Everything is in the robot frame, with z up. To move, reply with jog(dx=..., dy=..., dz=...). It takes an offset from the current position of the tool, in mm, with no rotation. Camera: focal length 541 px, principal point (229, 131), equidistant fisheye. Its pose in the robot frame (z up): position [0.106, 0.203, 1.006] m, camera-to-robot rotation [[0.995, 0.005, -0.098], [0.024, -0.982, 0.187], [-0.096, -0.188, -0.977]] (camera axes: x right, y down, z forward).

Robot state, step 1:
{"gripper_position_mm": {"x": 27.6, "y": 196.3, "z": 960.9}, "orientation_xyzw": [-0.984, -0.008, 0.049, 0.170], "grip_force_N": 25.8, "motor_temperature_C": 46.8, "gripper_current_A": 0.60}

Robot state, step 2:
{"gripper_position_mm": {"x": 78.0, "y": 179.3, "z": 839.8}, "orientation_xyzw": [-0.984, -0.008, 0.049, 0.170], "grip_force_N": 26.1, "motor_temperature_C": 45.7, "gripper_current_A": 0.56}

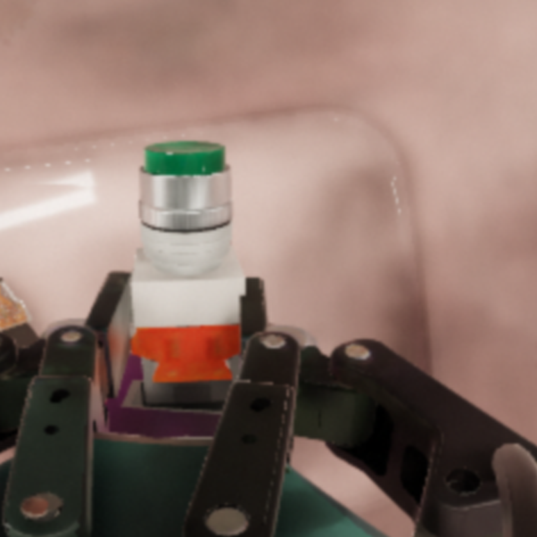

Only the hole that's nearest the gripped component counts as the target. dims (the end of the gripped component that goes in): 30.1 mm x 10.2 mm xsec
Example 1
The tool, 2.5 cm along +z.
jog(dx=0.0, dy=0.0, dz=25.0)
